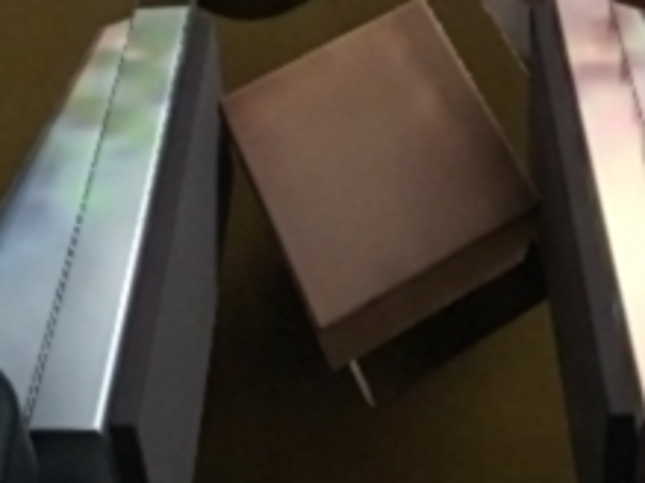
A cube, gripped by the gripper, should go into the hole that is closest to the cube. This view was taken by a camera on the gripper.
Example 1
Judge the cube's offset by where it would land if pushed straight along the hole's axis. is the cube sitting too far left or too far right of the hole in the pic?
too far left
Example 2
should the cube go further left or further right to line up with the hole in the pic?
further right
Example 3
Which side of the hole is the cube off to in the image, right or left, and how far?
Left, 3 mm
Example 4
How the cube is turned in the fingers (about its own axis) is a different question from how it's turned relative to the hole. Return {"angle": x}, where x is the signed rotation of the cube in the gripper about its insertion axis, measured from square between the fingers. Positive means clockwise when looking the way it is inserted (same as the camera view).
{"angle": -26}
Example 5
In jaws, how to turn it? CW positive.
+26°
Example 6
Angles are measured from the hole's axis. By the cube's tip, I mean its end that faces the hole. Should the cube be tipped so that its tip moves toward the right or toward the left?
Its tip should move toward the right.
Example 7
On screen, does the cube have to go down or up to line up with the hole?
Down
